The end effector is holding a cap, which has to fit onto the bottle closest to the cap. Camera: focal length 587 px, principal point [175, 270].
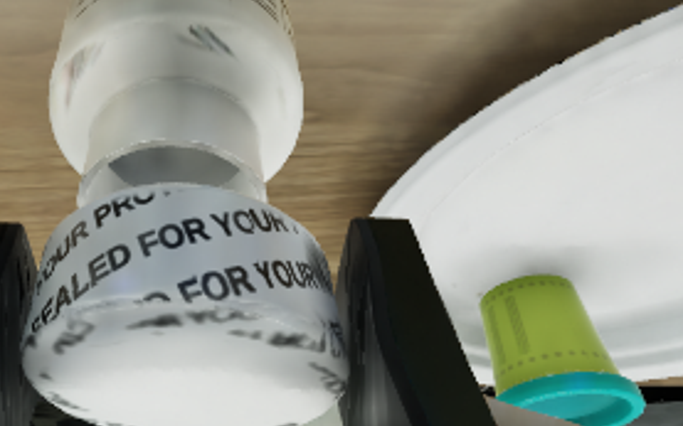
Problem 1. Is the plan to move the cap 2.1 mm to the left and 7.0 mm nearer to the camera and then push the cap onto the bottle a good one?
Not yet. That move goes the wrong way. Move the cap 2.1 mm to the left and 7.0 mm further from the camera. Then push it straight on.
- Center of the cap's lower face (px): [185, 275]
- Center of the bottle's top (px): [172, 211]
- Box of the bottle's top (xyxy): [76, 139, 267, 265]
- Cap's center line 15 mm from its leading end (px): [181, 376]
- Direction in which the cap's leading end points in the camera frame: [0.04, -0.81, 0.59]
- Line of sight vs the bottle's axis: 50°
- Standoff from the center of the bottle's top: 17.4 mm
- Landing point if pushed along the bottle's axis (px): [186, 181]
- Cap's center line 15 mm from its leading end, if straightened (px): [183, 377]
